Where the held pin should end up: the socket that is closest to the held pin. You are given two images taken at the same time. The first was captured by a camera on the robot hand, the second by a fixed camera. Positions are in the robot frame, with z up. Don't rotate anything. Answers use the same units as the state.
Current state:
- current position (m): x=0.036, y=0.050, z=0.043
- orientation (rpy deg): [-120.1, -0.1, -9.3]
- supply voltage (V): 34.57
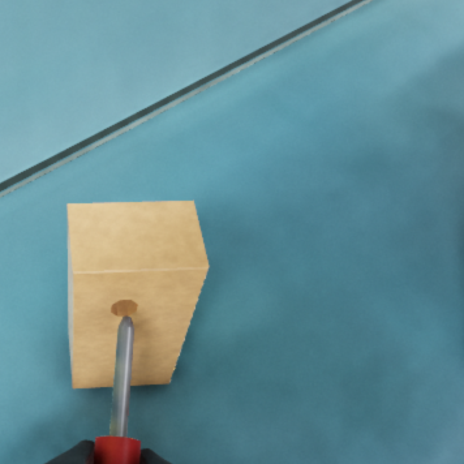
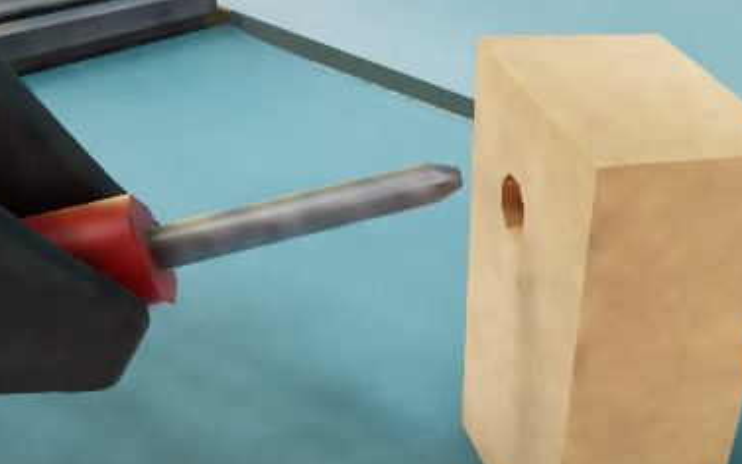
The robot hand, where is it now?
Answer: x=0.036, y=0.050, z=0.043
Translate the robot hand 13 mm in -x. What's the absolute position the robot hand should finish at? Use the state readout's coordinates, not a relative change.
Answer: x=0.023, y=0.050, z=0.043
